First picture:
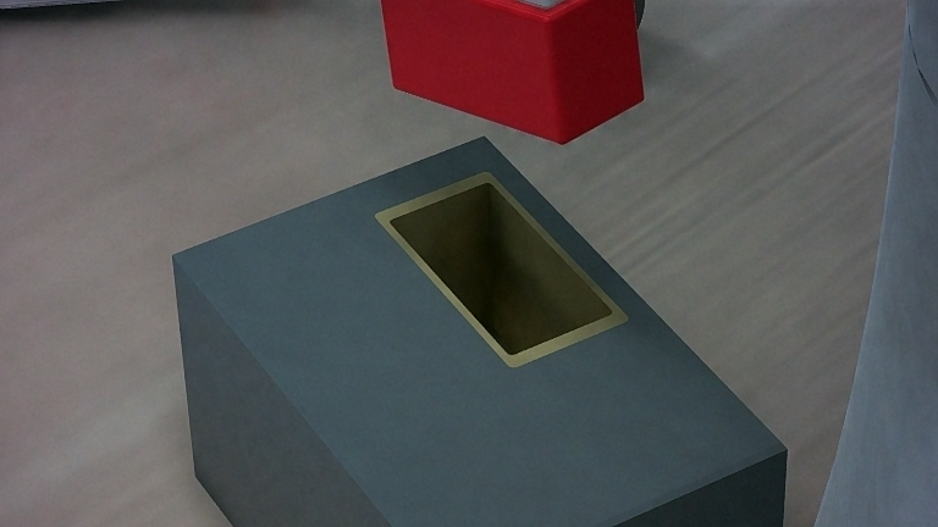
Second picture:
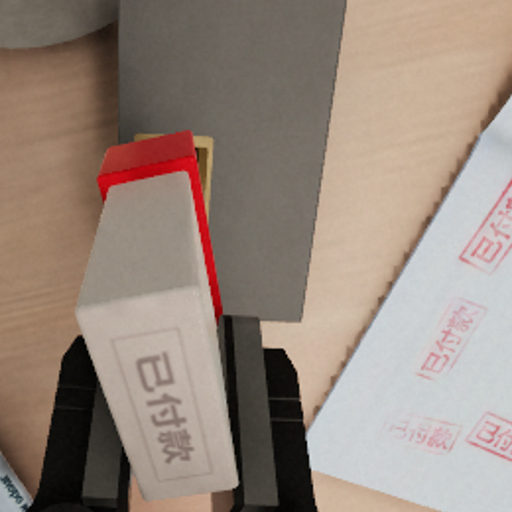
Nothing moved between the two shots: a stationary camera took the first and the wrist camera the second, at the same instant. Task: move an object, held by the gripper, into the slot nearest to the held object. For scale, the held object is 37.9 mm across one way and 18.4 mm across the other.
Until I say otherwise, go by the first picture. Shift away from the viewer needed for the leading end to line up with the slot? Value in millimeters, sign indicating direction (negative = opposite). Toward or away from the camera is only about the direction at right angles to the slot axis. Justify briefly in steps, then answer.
Leading end at (517, 95), slot at (499, 266)
Gap along the axis ≈ 35.5 mm
Pushed straight in, it lands at (519, 270)
Its miss has a component of 4.7 px toward the viewer
Scale that way ≈ 4.05 px/mm
Offset = 4.7 / 4.05 = 1.2 mm
Answer: 1.2
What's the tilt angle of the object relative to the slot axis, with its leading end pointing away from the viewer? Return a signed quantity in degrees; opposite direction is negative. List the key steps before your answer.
If it were straight, the object would be seen about 52° from end-on
It's seen about 65° from end-on
Its rear end leans 65 - 52 = 13° away from the viewer, so its leading end points toward the viewer
Answer: -13
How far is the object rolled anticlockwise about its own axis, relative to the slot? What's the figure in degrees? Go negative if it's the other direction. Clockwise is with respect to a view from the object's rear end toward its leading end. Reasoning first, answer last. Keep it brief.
Across its leading end, its midline runs from (474, 118) to (559, 73)
Matched to the slot, that would run from (465, 114) to (568, 77)
So it's rolled about 14° anticlockwise
Answer: 14
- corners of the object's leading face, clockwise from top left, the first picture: (390, 90), (474, 46), (647, 101), (562, 148)
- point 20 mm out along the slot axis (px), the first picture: (497, 169)
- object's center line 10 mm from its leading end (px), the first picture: (509, 36)
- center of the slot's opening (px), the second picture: (171, 217)
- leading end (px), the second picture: (167, 223)
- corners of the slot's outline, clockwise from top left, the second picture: (139, 143), (208, 147), (199, 284), (137, 282)
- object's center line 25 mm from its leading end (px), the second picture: (167, 272)
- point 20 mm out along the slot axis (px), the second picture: (173, 227)
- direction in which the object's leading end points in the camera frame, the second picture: [-0.01, -0.60, 0.80]
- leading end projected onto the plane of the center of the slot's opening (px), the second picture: (163, 207)
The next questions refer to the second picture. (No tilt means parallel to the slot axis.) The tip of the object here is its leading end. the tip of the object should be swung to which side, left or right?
left
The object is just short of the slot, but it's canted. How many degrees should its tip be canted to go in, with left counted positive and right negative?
+2°
